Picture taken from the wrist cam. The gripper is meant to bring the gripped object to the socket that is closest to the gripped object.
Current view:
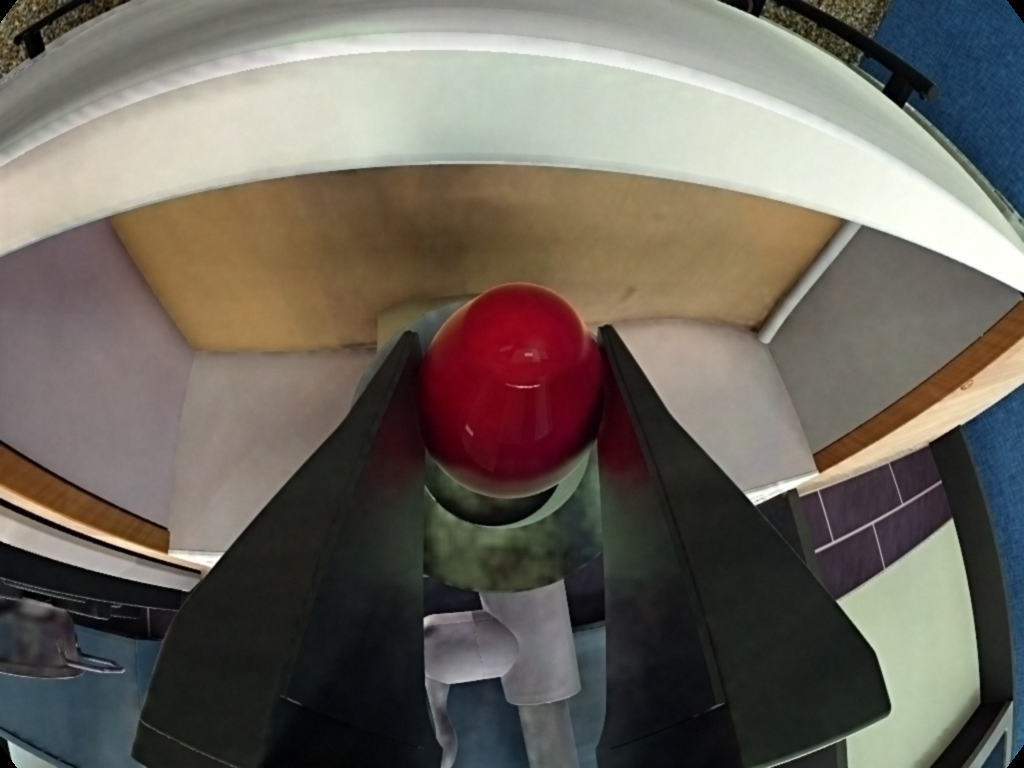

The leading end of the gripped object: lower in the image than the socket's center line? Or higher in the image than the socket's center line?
Higher
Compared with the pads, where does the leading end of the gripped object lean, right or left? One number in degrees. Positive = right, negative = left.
-7
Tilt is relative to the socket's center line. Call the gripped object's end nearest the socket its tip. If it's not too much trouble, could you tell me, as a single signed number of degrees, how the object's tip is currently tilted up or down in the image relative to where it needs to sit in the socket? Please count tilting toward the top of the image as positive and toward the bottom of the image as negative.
-6°
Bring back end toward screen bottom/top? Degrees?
Toward screen bottom, 6°
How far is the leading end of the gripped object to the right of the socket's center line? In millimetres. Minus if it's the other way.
+0.6
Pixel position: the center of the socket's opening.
(501,435)
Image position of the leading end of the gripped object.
(507,413)
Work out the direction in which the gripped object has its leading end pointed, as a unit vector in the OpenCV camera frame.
[-0.08, 0.40, 0.91]
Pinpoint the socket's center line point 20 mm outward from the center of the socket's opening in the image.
(513,416)
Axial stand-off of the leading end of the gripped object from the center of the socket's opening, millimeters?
Unclear from nearly end-on: about 3 to 14 mm. A side view would help.
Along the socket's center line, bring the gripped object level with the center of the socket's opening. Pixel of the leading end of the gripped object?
(504,418)
